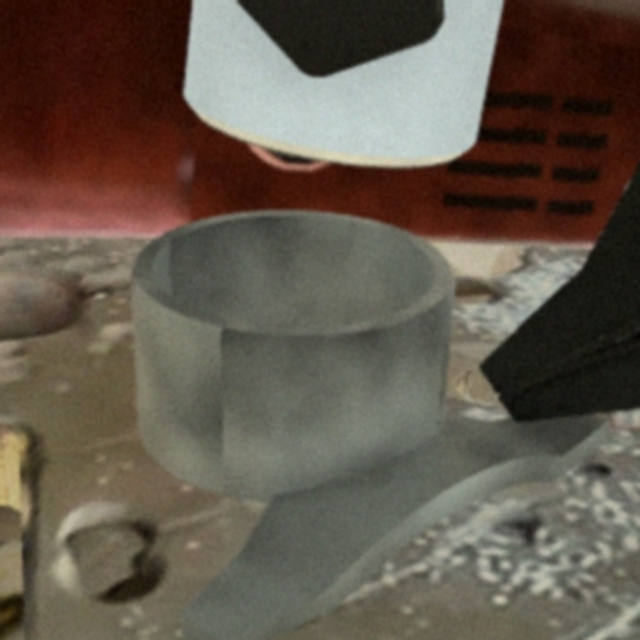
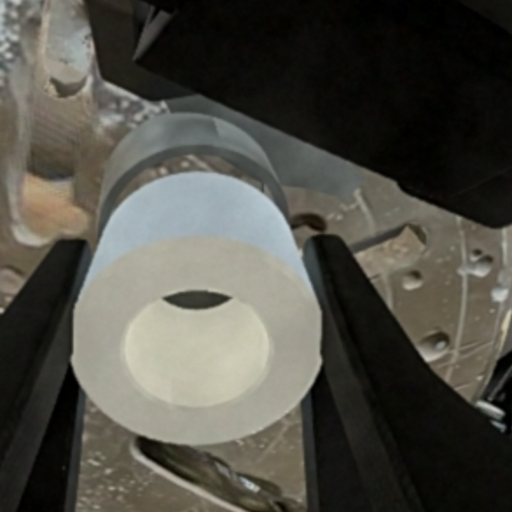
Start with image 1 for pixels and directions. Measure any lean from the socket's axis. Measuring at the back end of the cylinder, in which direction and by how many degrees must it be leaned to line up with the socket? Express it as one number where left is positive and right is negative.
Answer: +7°
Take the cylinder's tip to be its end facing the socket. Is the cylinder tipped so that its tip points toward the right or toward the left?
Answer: Its tip points toward the left.
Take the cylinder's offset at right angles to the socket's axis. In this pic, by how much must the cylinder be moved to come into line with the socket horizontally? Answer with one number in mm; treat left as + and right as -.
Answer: +4 mm
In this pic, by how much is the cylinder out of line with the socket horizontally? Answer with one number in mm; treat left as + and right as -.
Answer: -4 mm
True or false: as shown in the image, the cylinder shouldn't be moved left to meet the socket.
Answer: False
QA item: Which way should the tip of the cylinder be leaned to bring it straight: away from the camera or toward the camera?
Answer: The tip should be leaned 3° away from the camera.
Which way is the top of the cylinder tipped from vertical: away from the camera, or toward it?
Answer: away
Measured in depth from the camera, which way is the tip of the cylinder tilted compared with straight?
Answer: Toward the camera
